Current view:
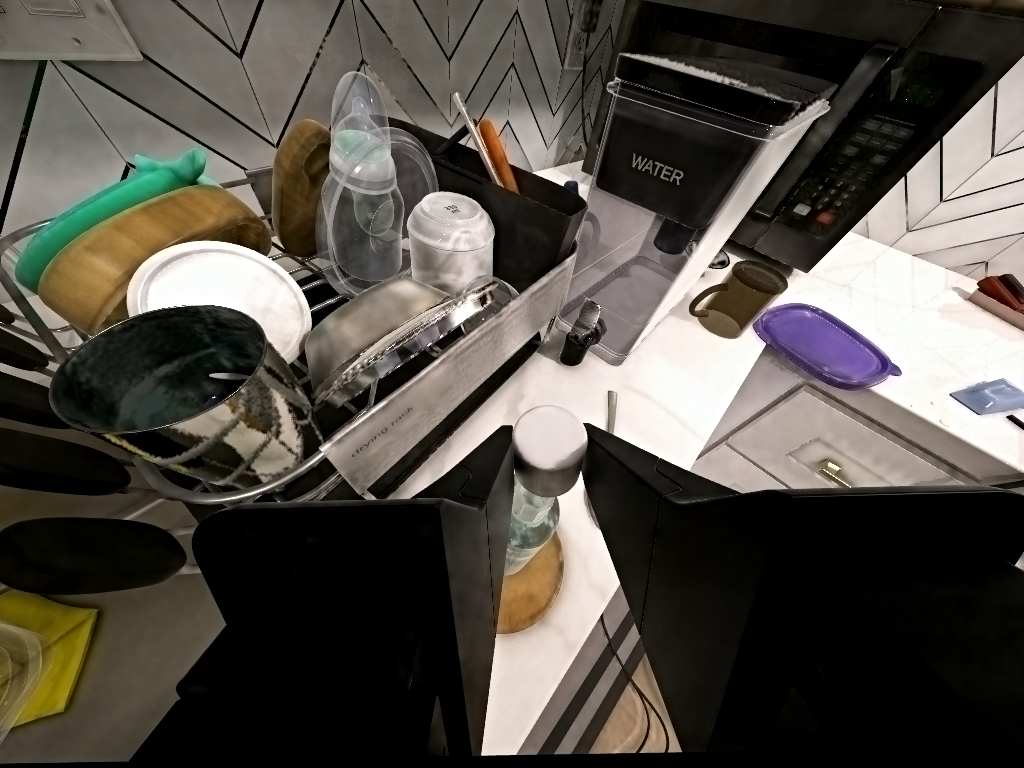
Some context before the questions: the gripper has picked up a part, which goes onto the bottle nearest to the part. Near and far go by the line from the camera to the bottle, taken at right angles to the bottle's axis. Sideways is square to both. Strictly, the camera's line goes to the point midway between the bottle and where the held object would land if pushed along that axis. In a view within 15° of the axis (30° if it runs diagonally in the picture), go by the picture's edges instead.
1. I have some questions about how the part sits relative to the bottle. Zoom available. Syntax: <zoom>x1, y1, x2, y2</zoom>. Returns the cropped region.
<zoom>470, 420, 630, 580</zoom>
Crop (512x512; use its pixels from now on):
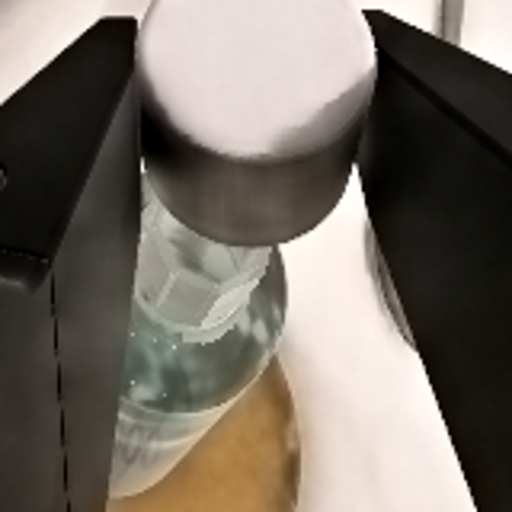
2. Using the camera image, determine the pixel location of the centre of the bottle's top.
[214, 227]
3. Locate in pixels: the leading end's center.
[245, 143]
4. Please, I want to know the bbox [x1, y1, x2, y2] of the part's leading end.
[140, 50, 351, 249]
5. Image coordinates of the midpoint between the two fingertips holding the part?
[223, 61]
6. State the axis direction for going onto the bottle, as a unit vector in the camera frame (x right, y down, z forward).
[-0.12, 0.61, 0.79]
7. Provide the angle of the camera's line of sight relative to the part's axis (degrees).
25 deg
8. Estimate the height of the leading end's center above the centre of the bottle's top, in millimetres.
34.8 mm
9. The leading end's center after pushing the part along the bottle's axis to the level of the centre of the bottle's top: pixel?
[191, 244]
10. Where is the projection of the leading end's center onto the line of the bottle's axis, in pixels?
[272, 124]
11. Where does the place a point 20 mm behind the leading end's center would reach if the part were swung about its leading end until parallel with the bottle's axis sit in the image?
[291, 58]
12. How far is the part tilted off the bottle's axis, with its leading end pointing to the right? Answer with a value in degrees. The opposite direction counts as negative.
9
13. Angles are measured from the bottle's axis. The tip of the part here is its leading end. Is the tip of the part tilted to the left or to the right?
The tip is tilted to the right.
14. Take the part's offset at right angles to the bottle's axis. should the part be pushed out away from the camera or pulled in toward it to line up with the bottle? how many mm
pushed out away from the camera, 3.7 mm
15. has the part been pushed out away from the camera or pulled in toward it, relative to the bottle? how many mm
pulled in toward the camera, 3.7 mm
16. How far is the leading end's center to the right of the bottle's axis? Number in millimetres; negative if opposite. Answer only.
-1.5
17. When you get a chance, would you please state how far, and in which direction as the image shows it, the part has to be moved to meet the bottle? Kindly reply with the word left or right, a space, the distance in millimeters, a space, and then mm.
right 1.5 mm
